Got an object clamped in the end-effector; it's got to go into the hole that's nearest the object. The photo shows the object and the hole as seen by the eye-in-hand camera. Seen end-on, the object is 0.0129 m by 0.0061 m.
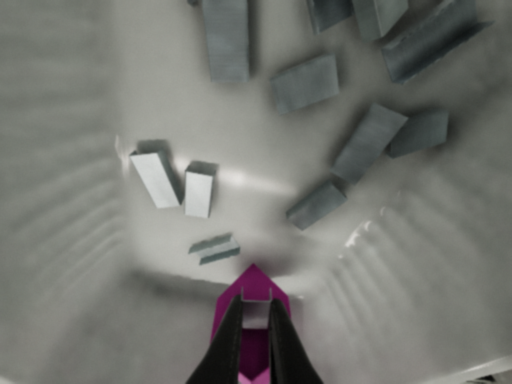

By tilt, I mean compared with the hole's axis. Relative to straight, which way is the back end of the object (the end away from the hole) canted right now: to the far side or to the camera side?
Camera side

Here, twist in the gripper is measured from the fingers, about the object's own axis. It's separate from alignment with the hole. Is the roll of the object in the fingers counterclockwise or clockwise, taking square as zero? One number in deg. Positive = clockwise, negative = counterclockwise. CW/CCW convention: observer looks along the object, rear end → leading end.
0

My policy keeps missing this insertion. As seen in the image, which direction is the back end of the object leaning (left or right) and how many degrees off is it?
Right, 5 degrees

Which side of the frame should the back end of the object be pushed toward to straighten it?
Left

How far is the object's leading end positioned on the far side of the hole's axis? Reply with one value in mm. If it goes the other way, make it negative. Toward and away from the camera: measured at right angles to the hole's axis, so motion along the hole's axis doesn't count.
-3.2

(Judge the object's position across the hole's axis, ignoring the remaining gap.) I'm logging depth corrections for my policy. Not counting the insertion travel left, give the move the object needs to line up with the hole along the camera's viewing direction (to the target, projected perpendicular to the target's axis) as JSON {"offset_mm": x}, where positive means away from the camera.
{"offset_mm": 3.2}

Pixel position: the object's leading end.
[255, 321]

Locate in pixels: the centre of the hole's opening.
[251, 319]

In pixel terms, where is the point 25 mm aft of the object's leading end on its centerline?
[256, 298]

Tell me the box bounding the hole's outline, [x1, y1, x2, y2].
[236, 310, 267, 330]

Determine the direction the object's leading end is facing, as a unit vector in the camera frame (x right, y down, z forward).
[-0.02, 0.81, 0.59]

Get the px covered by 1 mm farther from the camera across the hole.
2.0

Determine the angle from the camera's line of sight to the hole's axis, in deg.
22°

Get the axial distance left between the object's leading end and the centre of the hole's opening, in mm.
4.6 mm

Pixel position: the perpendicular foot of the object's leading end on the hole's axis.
[251, 316]

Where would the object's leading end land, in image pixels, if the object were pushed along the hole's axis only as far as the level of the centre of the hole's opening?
[255, 325]

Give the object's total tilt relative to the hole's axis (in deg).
6°
